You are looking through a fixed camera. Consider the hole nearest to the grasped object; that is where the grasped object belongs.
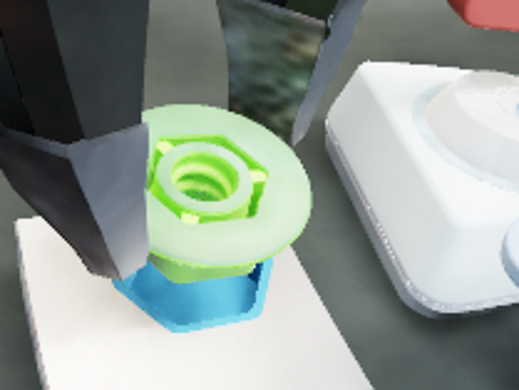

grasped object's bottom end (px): (194, 226)
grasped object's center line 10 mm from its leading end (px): (203, 184)
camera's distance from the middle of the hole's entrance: 14.5 cm
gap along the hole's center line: 12.8 mm
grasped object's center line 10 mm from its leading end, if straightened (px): (199, 179)
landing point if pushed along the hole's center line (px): (190, 279)
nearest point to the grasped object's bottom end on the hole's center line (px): (199, 217)

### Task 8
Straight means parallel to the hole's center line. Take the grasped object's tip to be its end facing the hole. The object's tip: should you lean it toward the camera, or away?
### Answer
toward

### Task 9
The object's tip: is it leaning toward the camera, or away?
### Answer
away

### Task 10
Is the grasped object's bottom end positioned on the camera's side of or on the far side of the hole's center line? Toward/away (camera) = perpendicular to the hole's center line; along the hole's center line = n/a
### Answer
camera's side

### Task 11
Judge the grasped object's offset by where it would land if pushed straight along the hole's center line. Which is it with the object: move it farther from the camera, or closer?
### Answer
Move it farther from the camera, 2.5 mm.
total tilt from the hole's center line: 7 deg
